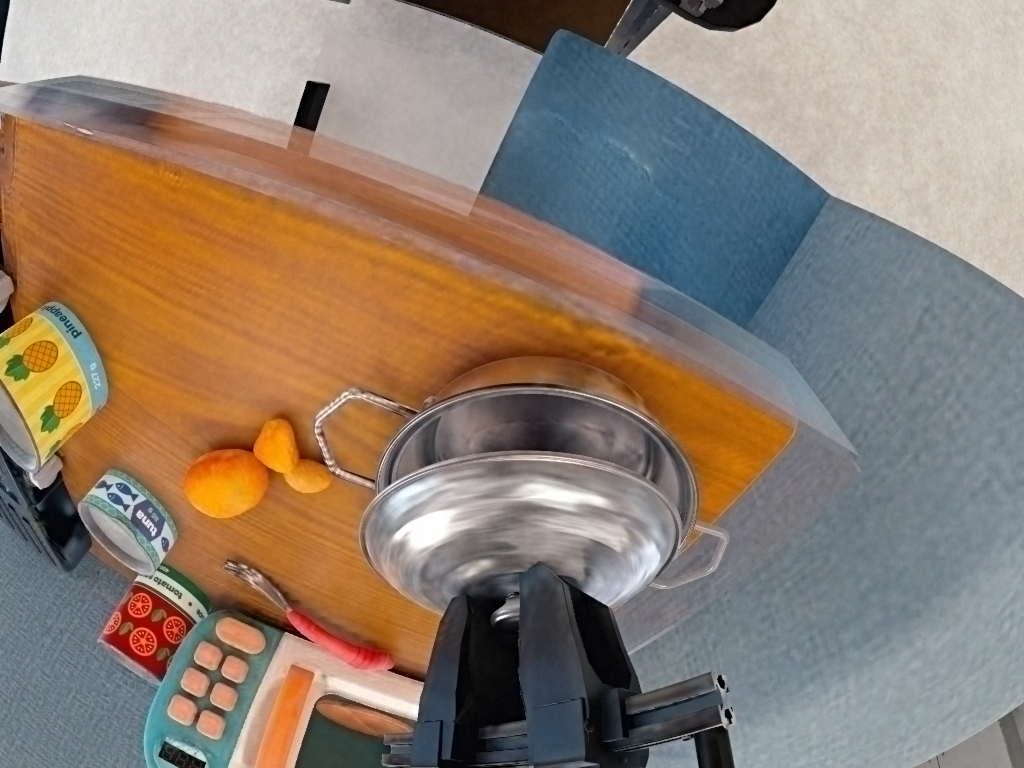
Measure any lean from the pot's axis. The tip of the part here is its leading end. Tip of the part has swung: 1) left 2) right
1
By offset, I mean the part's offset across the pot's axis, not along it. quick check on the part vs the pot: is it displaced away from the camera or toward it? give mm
away from the camera, 4.3 mm
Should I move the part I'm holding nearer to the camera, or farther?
I should move it nearer.
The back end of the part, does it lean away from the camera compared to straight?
Yes
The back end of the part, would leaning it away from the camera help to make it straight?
No
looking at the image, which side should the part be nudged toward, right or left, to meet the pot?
right
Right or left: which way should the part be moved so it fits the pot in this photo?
right
